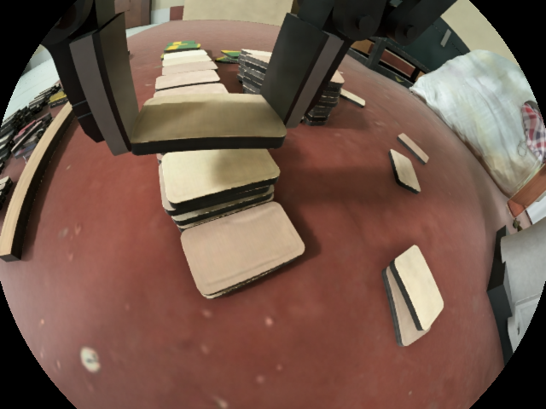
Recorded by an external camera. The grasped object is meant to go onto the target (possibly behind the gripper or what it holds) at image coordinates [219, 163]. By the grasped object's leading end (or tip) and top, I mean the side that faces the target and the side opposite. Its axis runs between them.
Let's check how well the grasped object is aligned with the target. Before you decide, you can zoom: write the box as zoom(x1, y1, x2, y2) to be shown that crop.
zoom(90, 40, 340, 290)
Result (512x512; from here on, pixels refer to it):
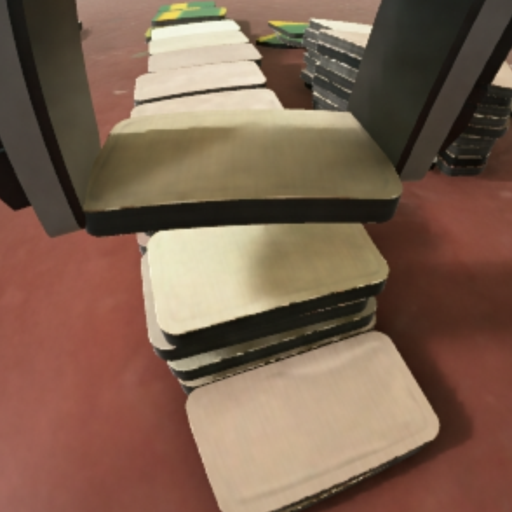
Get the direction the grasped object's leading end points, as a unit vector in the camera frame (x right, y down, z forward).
[-0.22, 0.56, 0.80]
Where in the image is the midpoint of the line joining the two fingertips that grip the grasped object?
(235, 140)
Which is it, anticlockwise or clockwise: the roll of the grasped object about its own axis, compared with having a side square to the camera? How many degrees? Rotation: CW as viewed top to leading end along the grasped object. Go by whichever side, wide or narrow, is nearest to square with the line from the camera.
1° clockwise
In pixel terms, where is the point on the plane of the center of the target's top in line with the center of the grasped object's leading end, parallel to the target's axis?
(243, 262)
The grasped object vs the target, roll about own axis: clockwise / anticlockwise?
clockwise
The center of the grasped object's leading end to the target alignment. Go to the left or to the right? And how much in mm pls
4 mm right
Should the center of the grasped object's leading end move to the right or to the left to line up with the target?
right
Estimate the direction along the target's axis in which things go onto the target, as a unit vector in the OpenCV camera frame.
[-0.21, 0.55, 0.81]
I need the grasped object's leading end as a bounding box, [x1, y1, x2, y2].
[78, 134, 401, 241]
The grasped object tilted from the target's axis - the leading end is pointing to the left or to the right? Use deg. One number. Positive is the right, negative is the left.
-1
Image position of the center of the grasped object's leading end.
(239, 170)
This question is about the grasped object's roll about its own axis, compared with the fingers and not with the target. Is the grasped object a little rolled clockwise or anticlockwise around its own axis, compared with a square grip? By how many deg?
10° clockwise
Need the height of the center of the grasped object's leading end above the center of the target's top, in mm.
22
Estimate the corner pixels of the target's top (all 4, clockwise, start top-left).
(144, 233), (342, 194), (397, 278), (159, 340)
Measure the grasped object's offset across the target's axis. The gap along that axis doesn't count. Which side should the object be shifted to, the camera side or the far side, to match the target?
The far side, 2 mm.
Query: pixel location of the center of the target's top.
(264, 252)
